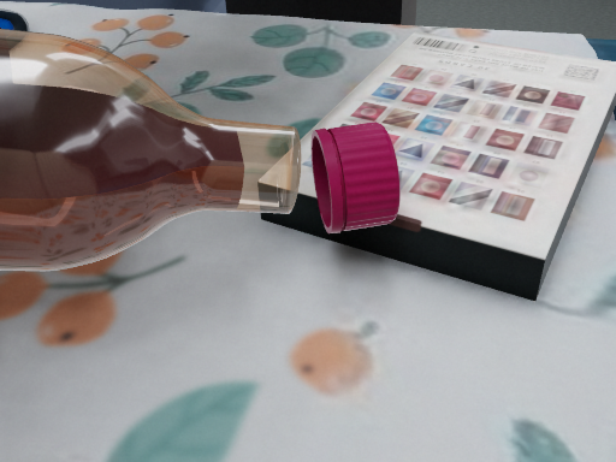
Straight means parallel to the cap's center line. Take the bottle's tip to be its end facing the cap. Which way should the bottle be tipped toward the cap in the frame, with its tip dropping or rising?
rising
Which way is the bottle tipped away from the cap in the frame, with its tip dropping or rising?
dropping
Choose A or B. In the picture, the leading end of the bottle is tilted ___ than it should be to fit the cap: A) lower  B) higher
A
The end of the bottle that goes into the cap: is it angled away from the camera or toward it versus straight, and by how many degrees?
Away from the camera, 8°
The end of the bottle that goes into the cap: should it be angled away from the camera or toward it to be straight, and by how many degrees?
Toward the camera, 8°
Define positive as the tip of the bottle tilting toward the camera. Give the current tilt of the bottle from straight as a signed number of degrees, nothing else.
-8
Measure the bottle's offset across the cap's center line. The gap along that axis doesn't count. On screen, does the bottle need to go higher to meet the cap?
No
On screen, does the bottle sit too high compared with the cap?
Yes
